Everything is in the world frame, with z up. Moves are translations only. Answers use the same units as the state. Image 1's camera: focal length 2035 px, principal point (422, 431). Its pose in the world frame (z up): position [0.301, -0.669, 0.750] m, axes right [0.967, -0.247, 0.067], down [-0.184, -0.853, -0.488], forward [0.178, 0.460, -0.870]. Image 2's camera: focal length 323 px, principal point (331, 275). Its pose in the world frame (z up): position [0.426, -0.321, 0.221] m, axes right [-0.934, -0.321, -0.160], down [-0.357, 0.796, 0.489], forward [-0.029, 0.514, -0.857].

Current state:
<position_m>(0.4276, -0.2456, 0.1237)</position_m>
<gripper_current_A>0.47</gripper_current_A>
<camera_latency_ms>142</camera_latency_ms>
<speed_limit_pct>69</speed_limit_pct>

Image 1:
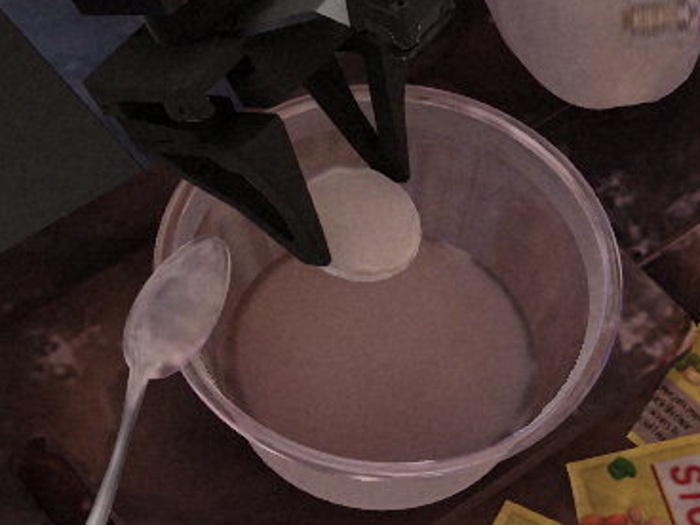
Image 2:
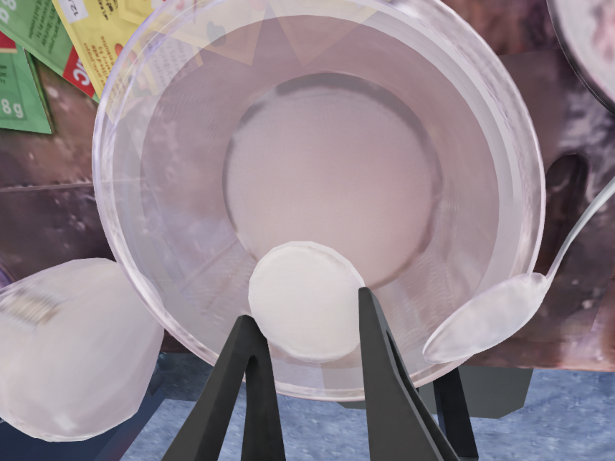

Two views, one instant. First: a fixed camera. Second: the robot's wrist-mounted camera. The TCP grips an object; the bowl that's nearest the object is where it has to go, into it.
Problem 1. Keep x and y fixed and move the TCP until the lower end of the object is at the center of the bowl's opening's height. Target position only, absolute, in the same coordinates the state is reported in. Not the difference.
(0.4276, -0.2456, 0.1094)
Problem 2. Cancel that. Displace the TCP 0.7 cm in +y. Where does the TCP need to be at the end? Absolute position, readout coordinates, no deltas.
(0.4276, -0.2386, 0.1237)
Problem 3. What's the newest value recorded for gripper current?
0.47 A
